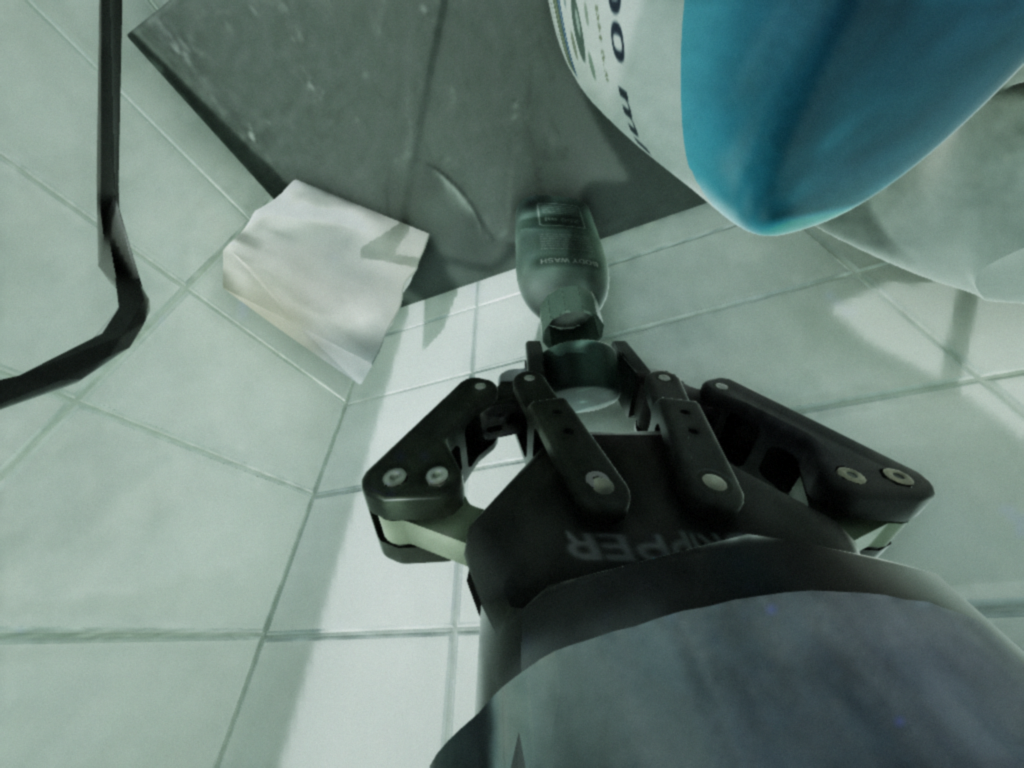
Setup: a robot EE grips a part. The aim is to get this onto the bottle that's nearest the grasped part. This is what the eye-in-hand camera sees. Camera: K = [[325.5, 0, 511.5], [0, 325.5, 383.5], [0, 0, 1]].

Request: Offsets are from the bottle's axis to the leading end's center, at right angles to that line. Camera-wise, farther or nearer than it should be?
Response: Nearer
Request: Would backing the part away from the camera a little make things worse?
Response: No
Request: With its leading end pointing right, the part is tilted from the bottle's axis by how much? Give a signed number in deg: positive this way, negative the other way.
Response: 4
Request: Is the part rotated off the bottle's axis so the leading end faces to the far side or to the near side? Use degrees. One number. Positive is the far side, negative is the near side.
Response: -12
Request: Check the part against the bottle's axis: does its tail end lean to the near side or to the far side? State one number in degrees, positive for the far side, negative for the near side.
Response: 12
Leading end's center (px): (576,357)
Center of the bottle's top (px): (572,333)
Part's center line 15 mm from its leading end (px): (579,384)
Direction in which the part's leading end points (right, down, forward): [0.00, -0.90, 0.43]
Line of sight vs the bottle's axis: 45°
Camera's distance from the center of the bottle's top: 17.9 cm
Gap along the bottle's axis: 18.6 mm
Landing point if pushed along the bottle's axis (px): (571,331)
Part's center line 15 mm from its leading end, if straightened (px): (580,380)
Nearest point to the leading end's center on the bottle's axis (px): (577,359)
